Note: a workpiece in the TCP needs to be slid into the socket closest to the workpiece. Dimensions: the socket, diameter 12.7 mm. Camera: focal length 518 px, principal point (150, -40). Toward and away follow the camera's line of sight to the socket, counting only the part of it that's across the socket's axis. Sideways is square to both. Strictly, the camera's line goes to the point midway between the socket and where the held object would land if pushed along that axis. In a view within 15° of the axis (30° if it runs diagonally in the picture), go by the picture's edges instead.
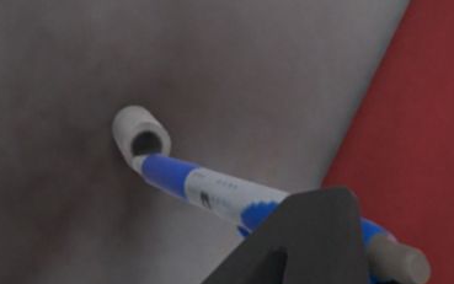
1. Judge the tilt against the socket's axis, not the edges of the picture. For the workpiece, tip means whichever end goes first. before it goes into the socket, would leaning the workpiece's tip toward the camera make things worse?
no

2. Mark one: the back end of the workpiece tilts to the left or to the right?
right

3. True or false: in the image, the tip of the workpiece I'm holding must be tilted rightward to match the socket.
True

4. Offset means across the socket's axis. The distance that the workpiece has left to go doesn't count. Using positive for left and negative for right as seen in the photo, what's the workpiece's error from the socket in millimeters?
+6.4 mm

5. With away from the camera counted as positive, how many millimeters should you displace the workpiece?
5.2 mm

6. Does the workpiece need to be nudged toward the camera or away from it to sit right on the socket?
Away from it
